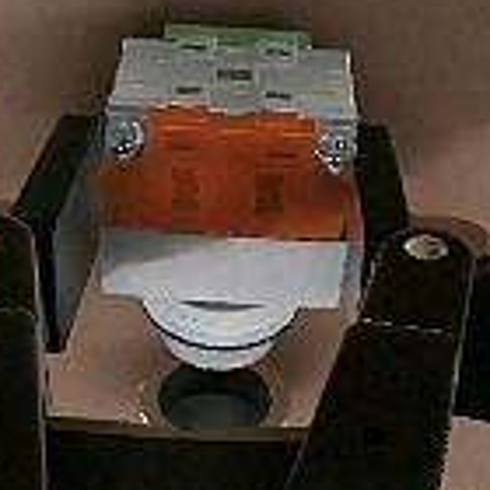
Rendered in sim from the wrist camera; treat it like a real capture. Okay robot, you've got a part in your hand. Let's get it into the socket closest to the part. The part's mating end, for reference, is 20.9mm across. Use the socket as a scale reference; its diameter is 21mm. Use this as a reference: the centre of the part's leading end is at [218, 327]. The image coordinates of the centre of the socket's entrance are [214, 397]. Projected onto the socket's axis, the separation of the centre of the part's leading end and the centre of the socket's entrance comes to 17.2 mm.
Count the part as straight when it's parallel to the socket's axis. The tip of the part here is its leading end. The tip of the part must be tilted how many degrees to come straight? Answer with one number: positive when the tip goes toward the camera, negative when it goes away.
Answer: +4.3°

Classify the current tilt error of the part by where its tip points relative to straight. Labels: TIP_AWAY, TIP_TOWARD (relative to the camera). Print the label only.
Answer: TIP_AWAY

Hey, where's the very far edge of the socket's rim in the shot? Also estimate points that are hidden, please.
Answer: [216, 358]

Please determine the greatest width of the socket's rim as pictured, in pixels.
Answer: 114

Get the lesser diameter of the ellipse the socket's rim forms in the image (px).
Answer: 79

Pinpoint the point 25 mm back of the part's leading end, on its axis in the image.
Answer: [225, 226]

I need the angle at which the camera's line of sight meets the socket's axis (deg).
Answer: 42.6

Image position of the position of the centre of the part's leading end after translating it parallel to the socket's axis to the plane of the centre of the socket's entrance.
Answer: [215, 390]

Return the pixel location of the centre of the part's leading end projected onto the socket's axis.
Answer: [218, 334]
